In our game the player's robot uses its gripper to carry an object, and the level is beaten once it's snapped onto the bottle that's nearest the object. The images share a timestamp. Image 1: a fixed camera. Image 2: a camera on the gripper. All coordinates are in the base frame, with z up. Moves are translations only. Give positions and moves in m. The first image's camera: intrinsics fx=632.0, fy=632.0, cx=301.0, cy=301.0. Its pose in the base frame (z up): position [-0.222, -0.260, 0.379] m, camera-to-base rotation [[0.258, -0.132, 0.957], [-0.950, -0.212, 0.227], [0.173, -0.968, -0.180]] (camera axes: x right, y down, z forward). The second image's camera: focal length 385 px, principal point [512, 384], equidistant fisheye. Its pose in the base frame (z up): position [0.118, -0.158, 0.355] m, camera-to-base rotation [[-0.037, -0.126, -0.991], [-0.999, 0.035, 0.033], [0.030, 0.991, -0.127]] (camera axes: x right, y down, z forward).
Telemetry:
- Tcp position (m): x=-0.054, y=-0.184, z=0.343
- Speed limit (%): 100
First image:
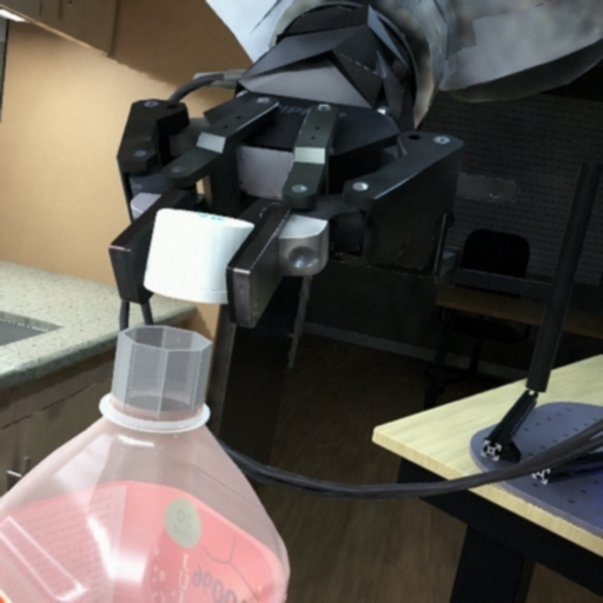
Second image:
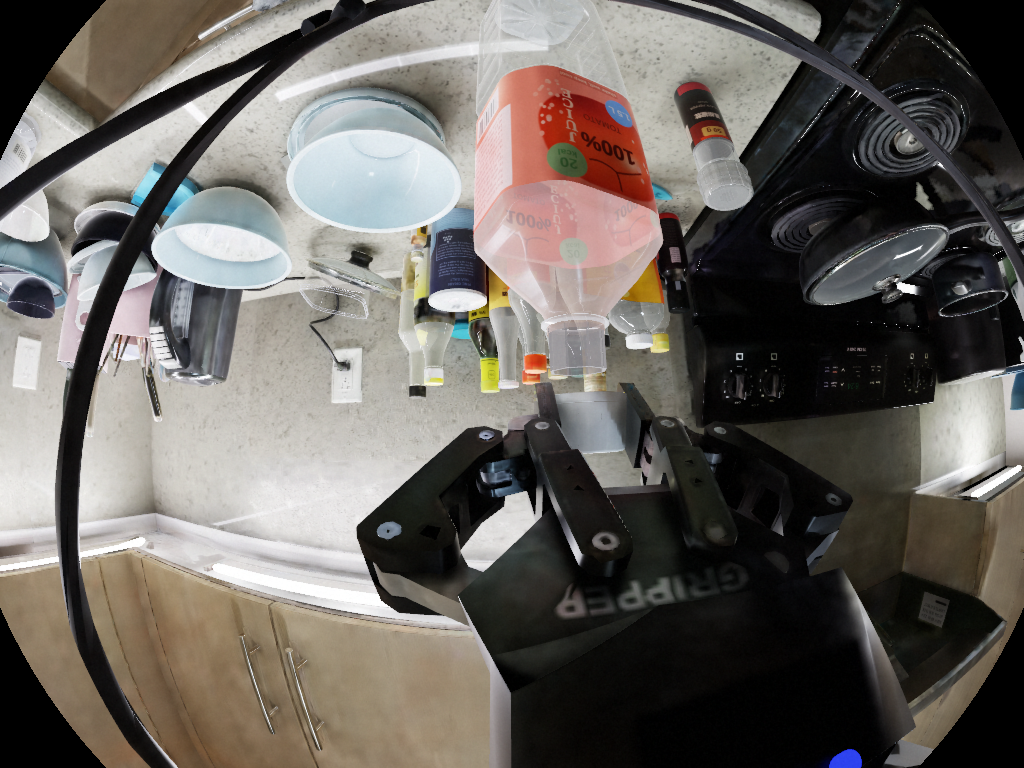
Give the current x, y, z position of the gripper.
x=-0.054, y=-0.184, z=0.343
